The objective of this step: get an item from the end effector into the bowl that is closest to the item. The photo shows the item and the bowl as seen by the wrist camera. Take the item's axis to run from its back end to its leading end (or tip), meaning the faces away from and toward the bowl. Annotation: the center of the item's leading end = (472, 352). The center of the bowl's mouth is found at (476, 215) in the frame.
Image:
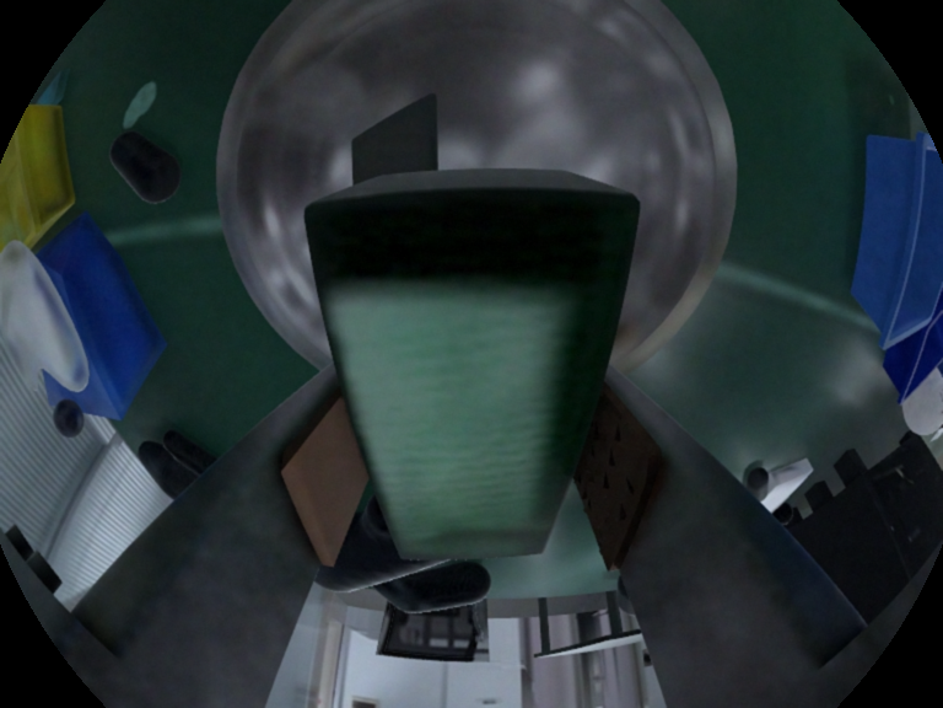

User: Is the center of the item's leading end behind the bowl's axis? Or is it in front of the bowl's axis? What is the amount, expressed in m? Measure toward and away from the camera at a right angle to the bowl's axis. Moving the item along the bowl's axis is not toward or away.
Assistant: behind, 0.0327 m
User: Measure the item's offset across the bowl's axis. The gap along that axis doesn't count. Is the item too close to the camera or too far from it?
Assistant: Too far
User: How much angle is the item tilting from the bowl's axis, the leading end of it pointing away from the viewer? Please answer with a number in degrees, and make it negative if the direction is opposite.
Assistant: 4
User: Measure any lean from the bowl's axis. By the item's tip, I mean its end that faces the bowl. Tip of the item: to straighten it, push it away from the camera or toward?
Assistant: Toward
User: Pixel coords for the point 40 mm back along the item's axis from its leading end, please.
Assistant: (470, 462)
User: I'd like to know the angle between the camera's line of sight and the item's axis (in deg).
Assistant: 33°
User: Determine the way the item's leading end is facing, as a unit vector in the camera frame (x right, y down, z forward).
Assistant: [0.01, -0.55, 0.83]
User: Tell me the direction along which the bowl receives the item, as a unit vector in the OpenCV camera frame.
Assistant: [0.01, -0.61, 0.79]
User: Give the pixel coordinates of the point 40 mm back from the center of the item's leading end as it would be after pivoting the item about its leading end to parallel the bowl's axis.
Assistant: (469, 469)
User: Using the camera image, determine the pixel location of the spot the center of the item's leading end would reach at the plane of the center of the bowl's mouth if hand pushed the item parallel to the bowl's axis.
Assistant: (473, 304)
